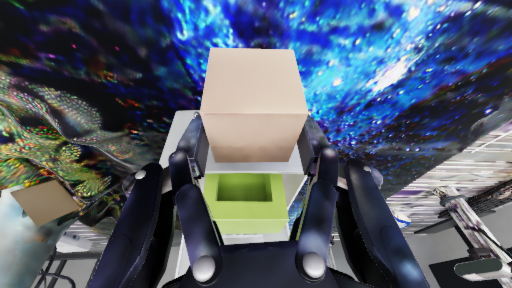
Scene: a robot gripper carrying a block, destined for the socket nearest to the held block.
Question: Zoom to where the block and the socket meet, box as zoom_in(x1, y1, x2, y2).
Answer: zoom_in(170, 30, 410, 270)
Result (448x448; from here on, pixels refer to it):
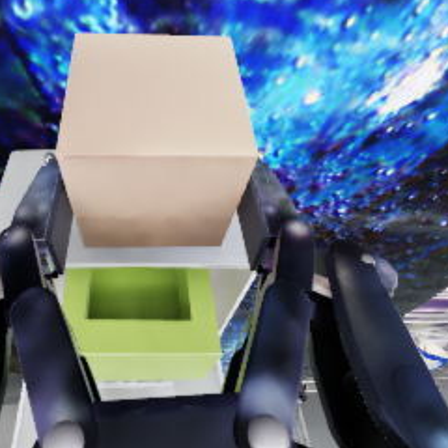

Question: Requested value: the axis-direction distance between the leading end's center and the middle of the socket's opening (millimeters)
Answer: 73 mm

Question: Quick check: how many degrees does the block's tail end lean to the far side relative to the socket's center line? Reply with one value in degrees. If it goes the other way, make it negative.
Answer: -9

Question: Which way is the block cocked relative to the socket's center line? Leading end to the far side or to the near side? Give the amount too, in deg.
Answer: Far side, 9 degrees

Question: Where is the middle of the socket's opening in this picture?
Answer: (138, 272)

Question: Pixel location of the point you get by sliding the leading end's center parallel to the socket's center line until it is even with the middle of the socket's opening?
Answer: (138, 271)

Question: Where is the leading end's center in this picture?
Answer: (151, 190)

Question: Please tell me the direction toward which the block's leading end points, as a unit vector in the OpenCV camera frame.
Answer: [-0.05, 0.53, 0.84]

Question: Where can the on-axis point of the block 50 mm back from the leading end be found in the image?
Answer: (155, 107)

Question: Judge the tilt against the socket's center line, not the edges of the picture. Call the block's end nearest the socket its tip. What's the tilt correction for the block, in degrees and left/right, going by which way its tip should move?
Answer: 4° left

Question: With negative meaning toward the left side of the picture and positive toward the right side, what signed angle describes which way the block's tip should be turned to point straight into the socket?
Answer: -4°

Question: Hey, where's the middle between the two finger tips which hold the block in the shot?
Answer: (154, 158)

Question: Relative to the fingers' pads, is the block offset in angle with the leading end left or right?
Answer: Left

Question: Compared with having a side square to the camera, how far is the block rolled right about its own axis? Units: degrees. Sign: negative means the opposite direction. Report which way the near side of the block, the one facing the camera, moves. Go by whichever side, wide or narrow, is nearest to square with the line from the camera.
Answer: +3

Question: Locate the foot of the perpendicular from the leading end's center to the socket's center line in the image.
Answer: (152, 191)

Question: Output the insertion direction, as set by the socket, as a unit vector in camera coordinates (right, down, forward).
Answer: [-0.13, 0.65, 0.75]
